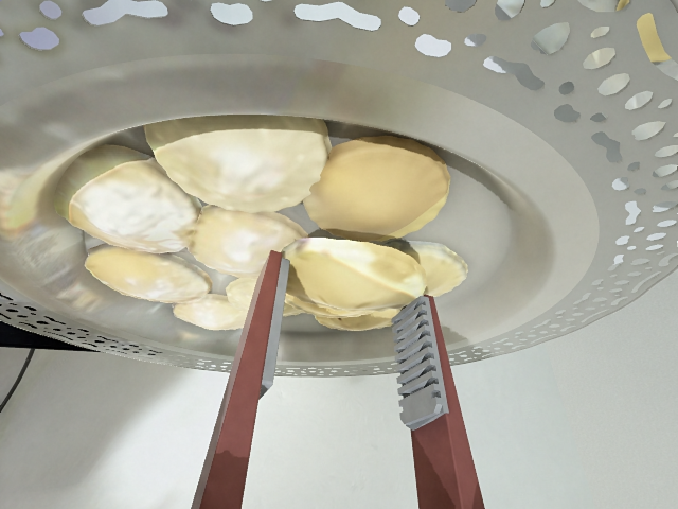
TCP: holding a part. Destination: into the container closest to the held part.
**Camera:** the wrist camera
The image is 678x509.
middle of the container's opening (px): [301, 308]
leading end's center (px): [352, 277]
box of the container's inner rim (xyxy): [15, 118, 552, 362]
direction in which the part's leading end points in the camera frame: [0.08, -0.84, 0.53]
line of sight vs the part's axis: 62°
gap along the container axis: 4 mm
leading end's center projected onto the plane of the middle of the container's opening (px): [352, 267]
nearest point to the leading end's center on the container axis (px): [300, 316]
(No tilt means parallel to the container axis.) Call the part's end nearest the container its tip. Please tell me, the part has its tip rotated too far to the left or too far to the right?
Too far to the right.
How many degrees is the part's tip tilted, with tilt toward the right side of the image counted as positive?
4°
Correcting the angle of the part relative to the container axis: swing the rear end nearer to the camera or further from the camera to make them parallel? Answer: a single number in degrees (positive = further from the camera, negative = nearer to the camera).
1
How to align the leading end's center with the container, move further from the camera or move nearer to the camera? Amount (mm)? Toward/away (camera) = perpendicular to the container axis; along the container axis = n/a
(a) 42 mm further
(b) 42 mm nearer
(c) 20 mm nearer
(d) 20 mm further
a
